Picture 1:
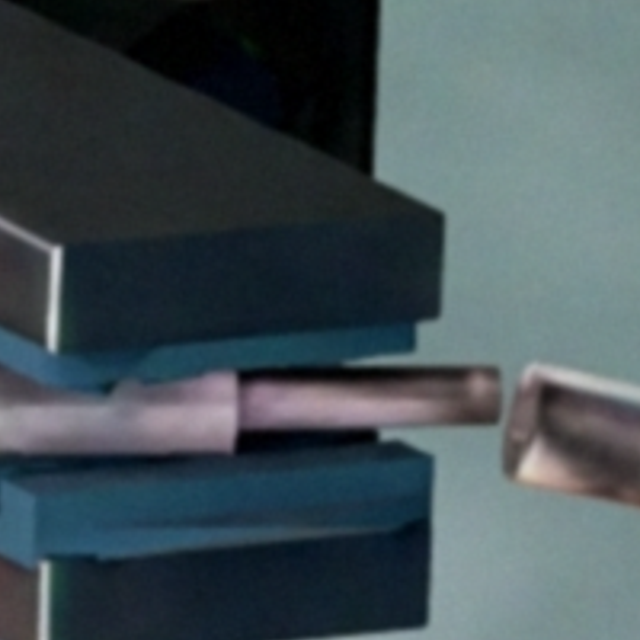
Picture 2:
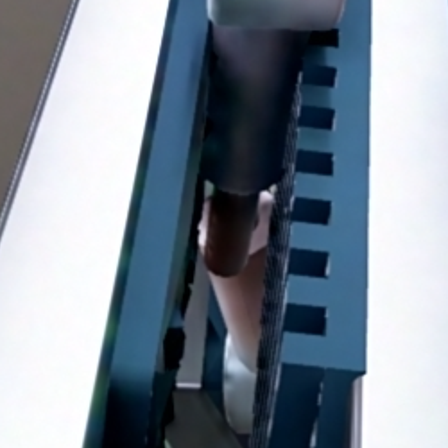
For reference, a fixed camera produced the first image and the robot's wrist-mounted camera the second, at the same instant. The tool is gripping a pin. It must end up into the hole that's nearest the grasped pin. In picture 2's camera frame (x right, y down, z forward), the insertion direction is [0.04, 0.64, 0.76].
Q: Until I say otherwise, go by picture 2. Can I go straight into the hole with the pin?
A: No. Tilt the pin's tail end 11° left and 4° to the far side, pivoting on its leading end. Move the pin 1.5 mm right and 3.4 mm to the far side. Then push it straight in.
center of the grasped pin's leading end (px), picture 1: (502, 395)
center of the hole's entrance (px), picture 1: (524, 421)
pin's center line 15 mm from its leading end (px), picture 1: (224, 398)
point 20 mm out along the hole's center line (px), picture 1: (161, 354)
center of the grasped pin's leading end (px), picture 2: (225, 259)
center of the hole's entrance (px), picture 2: (237, 220)
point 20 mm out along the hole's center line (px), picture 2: (202, 61)
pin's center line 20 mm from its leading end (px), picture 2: (249, 109)
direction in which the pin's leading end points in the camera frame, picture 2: [-0.15, 0.62, 0.77]
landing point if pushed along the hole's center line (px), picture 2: (226, 264)
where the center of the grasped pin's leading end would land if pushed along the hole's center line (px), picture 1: (514, 397)
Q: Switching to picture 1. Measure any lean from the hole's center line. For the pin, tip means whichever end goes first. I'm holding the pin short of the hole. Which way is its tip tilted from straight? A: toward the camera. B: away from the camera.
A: A
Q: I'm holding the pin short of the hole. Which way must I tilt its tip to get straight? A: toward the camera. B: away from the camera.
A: B
